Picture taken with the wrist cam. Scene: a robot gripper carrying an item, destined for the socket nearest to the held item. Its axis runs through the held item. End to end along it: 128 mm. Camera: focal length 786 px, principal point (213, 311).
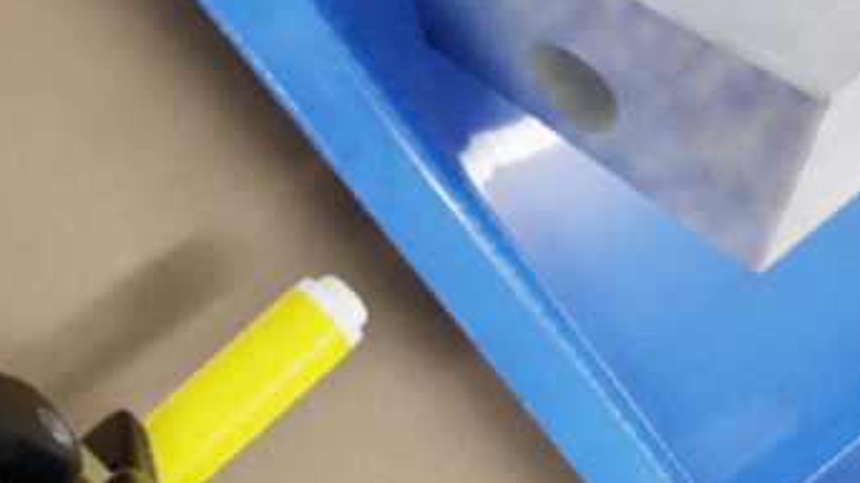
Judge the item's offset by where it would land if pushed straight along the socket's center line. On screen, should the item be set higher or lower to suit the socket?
higher

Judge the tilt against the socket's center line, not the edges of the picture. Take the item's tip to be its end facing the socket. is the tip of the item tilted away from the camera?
yes

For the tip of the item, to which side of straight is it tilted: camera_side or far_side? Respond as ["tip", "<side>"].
["tip", "far_side"]

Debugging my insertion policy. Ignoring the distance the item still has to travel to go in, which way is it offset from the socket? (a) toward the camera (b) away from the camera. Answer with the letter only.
b

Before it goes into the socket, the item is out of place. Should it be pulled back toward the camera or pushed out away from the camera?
Pulled back

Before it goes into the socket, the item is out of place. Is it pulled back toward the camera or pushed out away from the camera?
Pushed out
